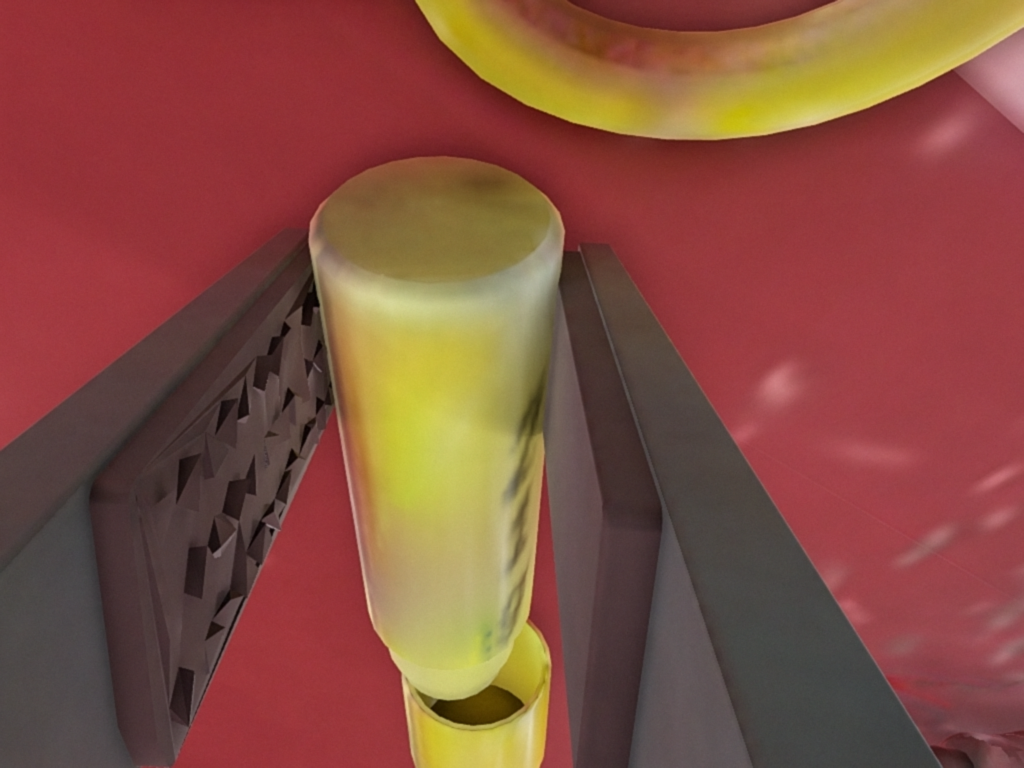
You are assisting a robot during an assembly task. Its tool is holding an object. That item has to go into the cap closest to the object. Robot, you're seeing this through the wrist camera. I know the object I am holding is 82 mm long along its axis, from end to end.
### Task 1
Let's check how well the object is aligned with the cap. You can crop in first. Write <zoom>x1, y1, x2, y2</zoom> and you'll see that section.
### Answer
<zoom>230, 228, 770, 768</zoom>
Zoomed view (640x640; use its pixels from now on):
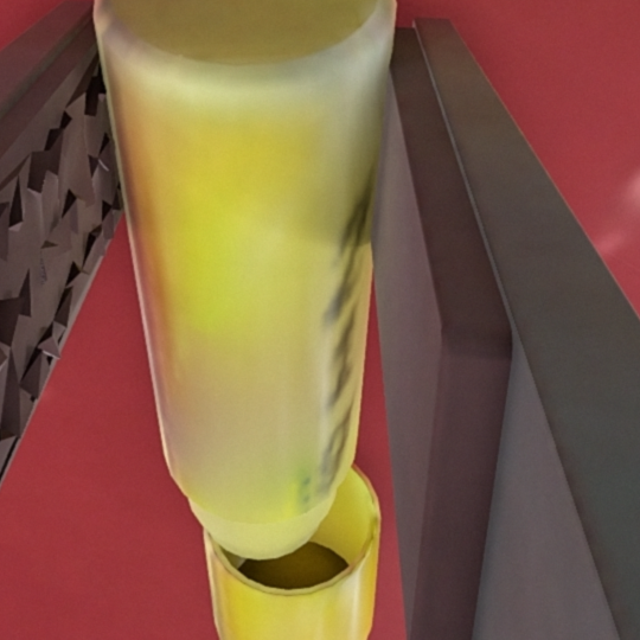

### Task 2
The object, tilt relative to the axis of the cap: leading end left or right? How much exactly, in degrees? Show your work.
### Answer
Leading end at (263, 499)
50 mm back along its center line: (254, 255)
If it were straight, that would be at (247, 228)
The difference has a component of 6.3 px right
At about 9.71 px/mm, that's 6.3 / 9.71 = 0.6 mm
Its back end leans asin(0.6 / 50) = 1° that way, so its leading end points left
Final answer: 1 degree left

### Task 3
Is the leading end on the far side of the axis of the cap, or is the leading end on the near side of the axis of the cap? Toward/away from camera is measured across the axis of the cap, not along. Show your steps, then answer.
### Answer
Leading end at (263, 499), cap at (292, 516)
Gap along the axis ≈ 1.2 mm
Pushed straight in, it lands at (263, 503)
Its miss has a component of 14.0 px to the far side
Scale that way ≈ 6.49 px/mm
Offset = 14.0 / 6.49 = 2.2 mm
Final answer: Far side

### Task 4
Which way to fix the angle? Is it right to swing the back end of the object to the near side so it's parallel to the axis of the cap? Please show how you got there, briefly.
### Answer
If it were straight, the object would be seen about 33° from end-on
It's seen about 28° from end-on
Its back end leans 33 - 28 = 5° to the near side, so its leading end points to the far side
Final answer: No
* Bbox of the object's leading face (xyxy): [200, 443, 325, 559]
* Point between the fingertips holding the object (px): (255, 116)
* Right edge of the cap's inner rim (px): (369, 511)
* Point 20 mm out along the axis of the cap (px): (289, 425)
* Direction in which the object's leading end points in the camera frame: [-0.03, 0.72, 0.70]
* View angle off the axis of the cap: 32 degrees
